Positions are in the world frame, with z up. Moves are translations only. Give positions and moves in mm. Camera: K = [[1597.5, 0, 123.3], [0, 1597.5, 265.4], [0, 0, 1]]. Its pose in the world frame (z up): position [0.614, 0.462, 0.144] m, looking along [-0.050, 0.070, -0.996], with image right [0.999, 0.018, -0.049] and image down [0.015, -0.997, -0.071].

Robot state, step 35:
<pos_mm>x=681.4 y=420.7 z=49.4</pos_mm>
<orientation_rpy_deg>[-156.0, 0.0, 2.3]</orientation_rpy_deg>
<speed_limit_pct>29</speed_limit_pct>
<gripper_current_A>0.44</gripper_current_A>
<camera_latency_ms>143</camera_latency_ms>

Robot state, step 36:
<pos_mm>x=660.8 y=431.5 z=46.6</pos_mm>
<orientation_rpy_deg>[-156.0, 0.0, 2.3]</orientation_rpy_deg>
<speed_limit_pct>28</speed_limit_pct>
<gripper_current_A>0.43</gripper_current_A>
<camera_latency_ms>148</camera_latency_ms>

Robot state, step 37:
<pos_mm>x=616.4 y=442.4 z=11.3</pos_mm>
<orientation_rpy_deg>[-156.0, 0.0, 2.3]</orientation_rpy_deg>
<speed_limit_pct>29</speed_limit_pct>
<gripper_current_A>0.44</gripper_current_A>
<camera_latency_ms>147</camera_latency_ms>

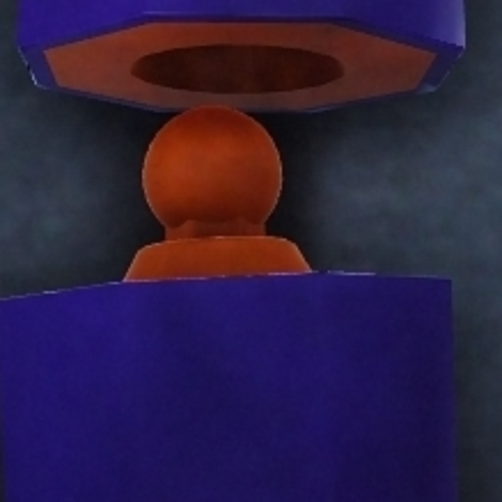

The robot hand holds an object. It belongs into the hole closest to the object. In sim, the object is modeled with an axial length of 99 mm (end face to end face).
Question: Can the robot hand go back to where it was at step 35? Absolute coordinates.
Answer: x=681.4 y=420.7 z=49.4

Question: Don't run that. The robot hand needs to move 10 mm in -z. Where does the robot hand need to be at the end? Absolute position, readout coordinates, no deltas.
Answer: x=616.4 y=442.4 z=1.3

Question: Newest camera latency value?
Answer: 147 ms
